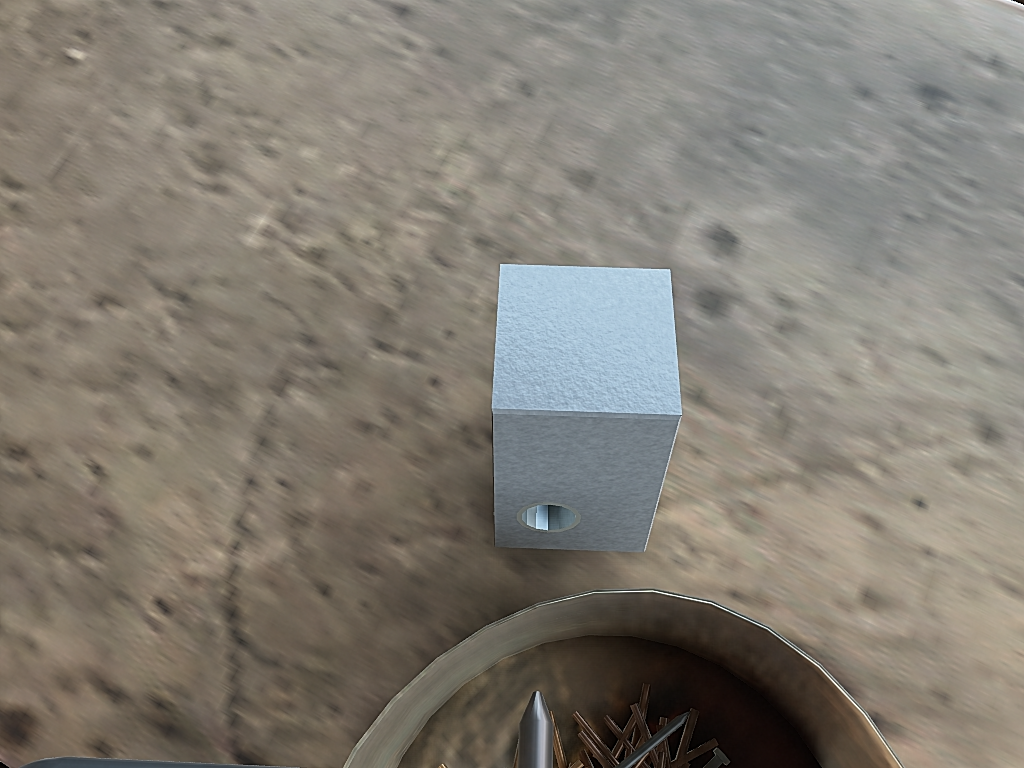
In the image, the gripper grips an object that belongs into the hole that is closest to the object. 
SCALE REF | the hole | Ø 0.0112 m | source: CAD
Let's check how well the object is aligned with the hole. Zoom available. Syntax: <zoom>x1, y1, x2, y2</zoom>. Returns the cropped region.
<zoom>300, 358, 710, 768</zoom>
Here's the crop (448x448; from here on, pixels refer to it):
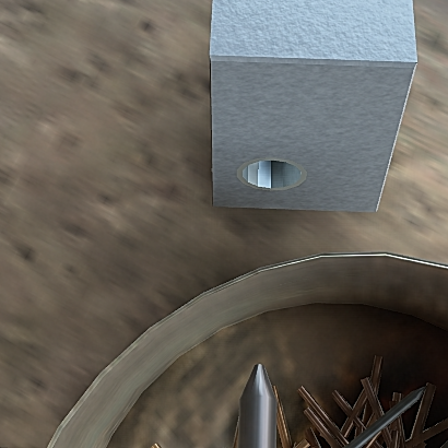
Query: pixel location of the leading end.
(259, 365)
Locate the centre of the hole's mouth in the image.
(271, 174)
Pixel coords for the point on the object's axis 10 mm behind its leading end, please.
(257, 430)
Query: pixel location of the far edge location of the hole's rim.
(271, 188)
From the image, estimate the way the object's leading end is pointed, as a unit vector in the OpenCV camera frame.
[0.05, -0.80, 0.60]
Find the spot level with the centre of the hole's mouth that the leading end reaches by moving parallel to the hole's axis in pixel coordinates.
(264, 146)
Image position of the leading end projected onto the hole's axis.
(268, 387)
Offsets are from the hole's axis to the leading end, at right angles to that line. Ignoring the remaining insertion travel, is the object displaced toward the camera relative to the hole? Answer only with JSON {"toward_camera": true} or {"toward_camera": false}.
{"toward_camera": true}
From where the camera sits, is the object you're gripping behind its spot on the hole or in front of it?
In front
